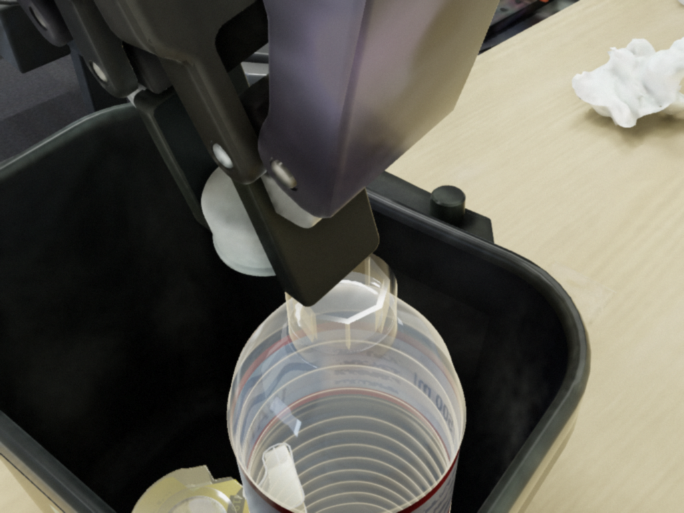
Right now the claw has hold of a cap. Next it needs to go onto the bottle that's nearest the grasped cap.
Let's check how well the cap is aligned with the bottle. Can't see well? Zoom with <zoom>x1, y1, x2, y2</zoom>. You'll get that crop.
<zoom>100, 80, 410, 390</zoom>
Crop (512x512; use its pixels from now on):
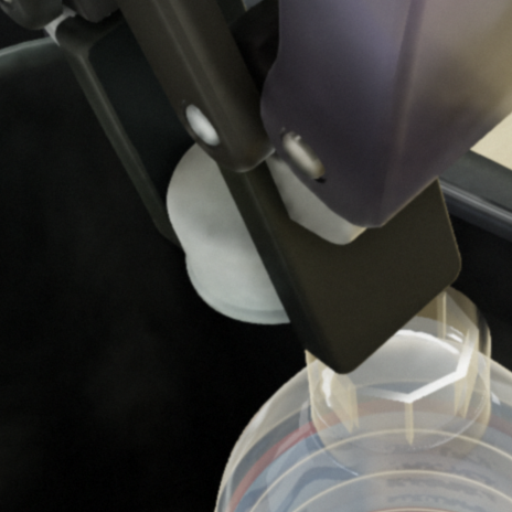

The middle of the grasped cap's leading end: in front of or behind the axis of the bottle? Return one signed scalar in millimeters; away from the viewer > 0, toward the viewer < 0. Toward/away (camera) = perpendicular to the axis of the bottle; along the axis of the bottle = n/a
5

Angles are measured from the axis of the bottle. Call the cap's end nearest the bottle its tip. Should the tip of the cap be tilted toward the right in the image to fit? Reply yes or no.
no

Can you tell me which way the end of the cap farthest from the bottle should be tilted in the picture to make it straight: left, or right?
Right

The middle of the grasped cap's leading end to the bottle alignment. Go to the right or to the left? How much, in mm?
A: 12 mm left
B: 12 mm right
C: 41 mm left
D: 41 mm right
B

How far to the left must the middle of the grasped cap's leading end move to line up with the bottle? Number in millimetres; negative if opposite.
-12

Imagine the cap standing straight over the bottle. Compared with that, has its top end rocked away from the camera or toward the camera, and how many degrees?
Toward the camera, 2 degrees.

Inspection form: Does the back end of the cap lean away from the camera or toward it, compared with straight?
The back end leans 2° toward the camera.

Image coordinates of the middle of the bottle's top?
(397, 339)

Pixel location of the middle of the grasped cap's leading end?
(296, 236)

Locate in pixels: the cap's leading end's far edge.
(293, 161)

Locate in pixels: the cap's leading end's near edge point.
(301, 321)

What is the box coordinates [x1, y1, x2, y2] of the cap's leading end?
[189, 157, 406, 325]

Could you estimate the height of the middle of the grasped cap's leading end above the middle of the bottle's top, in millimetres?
16 mm

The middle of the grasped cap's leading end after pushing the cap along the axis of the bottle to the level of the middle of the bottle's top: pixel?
(306, 320)

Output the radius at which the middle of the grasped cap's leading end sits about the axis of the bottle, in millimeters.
13 mm

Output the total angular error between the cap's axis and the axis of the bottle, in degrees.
12°
